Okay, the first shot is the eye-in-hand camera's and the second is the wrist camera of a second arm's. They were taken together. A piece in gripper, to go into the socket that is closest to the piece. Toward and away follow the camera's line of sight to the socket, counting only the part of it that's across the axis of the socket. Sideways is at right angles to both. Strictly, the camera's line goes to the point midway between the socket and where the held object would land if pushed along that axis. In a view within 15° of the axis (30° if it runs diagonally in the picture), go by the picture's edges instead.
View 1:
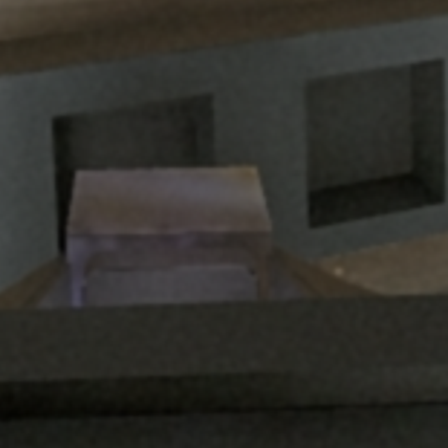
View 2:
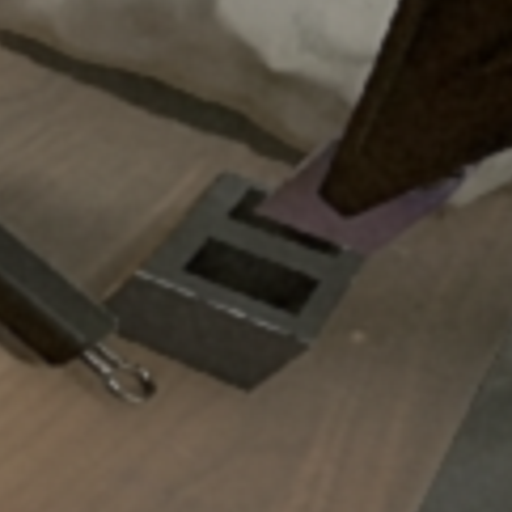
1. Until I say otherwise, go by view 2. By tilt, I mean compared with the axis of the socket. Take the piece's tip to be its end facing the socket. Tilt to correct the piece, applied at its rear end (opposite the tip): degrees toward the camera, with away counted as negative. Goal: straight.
-14°
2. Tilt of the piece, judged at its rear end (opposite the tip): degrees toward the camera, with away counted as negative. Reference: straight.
14°
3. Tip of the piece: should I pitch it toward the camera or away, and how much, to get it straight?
Toward, 14°
